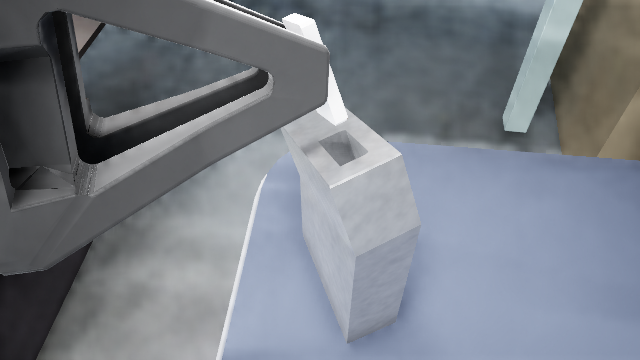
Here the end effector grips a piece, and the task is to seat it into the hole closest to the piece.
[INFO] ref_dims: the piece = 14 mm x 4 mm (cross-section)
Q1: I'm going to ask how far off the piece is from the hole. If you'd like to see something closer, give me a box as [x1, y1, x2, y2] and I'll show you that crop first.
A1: [210, 0, 420, 210]
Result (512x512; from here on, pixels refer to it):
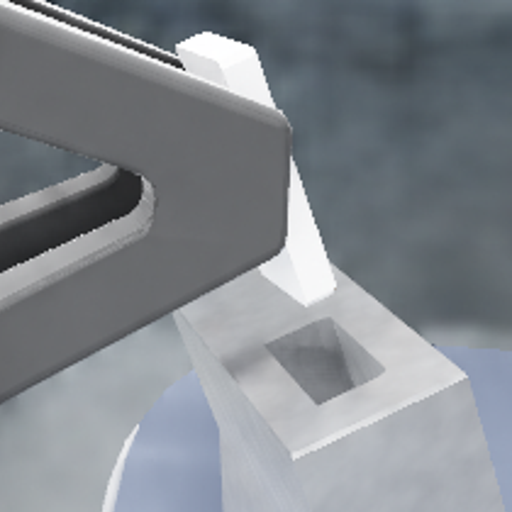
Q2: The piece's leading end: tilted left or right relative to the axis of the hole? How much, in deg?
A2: Right, 1 degree
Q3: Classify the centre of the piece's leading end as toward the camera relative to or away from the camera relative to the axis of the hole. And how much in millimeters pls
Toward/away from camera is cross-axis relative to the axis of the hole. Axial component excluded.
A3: Away, 2 mm
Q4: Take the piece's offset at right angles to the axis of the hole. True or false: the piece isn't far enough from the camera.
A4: False
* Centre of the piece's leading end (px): (299, 282)
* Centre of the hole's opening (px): (323, 357)
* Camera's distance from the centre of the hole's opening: 14.4 cm
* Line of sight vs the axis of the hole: 62 degrees
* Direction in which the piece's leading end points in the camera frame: [0.33, 0.80, 0.51]
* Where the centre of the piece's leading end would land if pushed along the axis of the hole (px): (322, 350)
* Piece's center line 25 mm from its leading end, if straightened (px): (226, 70)
